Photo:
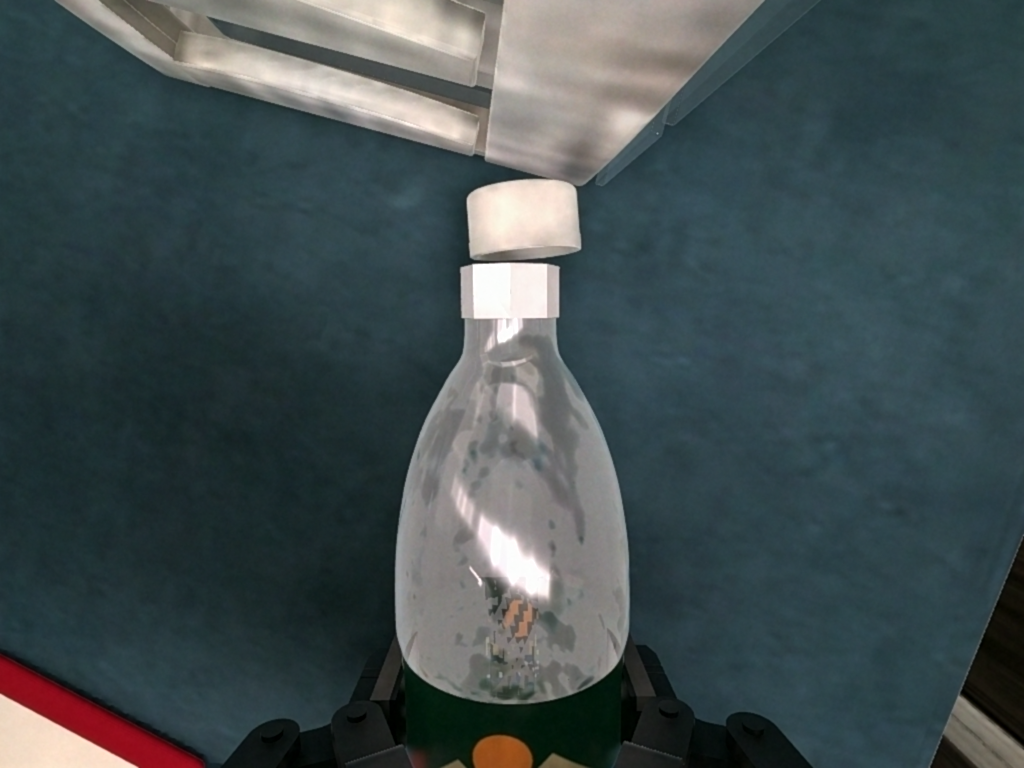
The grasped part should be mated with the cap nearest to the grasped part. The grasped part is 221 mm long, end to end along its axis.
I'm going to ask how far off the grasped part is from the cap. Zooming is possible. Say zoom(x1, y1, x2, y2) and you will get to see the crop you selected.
zoom(290, 160, 760, 630)
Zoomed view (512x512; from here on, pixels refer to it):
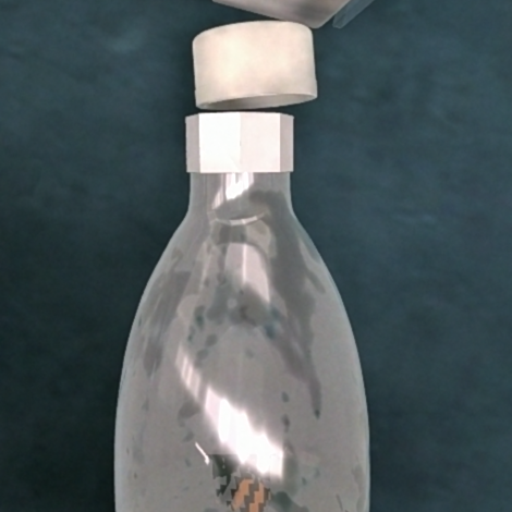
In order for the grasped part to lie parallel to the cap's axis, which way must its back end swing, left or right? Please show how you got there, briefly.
Leading end at (239, 116)
50 mm back along its center line: (240, 311)
If it were straight, that would be at (254, 311)
The difference has a component of 13.4 px left
At about 3.83 px/mm, that's 13.4 / 3.83 = 3.5 mm
Its back end leans asin(3.5 / 50) = 4° that way, so its leading end points right
=> right
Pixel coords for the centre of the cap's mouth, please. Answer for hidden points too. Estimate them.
(256, 102)
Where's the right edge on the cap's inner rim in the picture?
(309, 98)
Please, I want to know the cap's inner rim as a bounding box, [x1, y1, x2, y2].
[204, 94, 309, 109]
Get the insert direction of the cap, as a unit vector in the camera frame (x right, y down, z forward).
[-0.08, -0.99, -0.12]
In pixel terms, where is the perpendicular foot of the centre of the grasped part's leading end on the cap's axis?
(257, 118)
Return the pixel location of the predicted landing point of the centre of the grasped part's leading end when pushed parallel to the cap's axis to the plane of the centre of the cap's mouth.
(238, 99)
